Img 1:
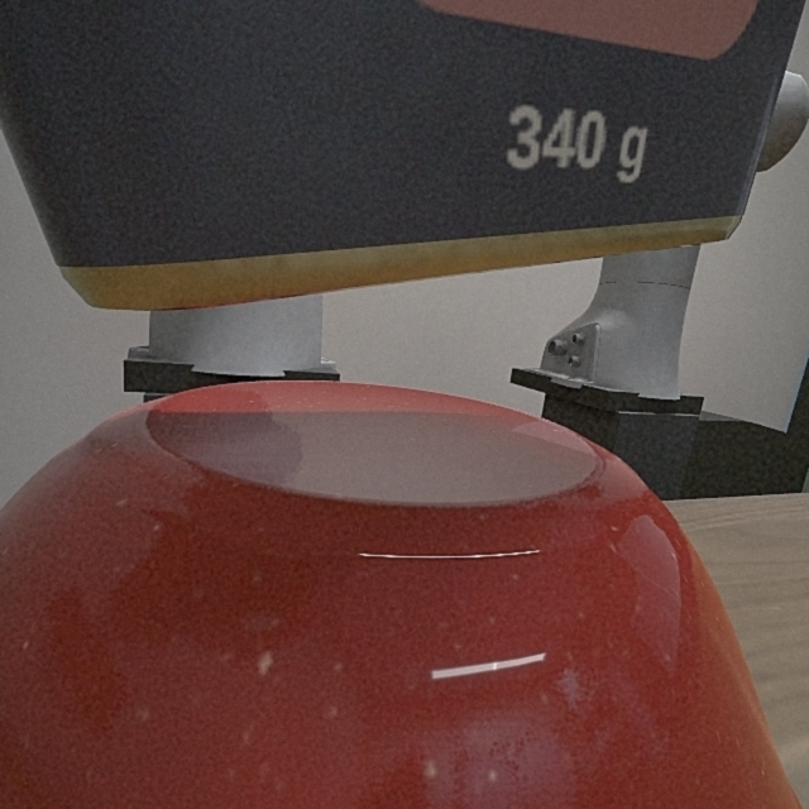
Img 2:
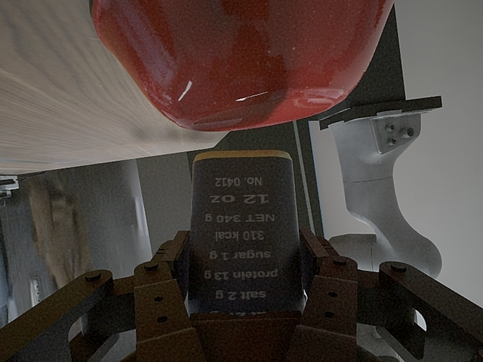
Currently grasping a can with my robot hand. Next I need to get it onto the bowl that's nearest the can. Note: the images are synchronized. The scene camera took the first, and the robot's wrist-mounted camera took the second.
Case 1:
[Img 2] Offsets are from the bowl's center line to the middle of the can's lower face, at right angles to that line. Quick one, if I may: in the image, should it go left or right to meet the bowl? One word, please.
right
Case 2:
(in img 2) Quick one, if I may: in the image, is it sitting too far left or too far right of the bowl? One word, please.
left
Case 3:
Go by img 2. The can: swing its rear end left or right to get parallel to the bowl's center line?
Right
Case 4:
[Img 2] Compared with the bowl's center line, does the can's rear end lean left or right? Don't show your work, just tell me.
Left
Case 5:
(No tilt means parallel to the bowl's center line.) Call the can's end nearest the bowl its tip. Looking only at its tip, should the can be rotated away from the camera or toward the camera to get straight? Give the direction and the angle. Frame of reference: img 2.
Toward the camera, 15°
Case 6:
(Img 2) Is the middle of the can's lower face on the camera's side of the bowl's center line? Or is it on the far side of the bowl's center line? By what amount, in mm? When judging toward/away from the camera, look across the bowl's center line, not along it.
Camera's side, 1.6 mm
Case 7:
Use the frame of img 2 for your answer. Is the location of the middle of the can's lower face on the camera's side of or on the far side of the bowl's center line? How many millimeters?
Camera's side, 1.6 mm
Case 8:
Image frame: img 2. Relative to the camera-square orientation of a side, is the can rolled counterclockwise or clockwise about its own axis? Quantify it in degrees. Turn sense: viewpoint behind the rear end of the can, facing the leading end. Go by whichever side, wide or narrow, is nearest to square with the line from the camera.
Clockwise, 1°
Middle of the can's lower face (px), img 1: (441, 256)
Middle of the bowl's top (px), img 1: (382, 416)
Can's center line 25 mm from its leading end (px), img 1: (439, 60)
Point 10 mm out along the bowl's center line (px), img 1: (387, 368)
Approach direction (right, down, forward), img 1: [-0.11, 0.98, 0.19]
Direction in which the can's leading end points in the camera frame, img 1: [0.05, 0.91, 0.41]
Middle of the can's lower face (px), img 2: (241, 172)
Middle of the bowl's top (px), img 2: (260, 118)
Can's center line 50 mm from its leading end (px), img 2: (244, 260)
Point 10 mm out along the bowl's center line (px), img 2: (262, 134)
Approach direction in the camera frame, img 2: [-0.15, -0.99, -0.05]
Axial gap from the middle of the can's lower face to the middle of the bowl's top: 30.3 mm
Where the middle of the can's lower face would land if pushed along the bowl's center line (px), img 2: (234, 121)
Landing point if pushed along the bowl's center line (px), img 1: (419, 439)
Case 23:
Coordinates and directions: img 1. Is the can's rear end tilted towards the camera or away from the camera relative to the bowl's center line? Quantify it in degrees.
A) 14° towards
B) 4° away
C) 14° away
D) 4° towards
A
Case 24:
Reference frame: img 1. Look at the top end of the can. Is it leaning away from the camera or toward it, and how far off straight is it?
Toward the camera, 14 degrees
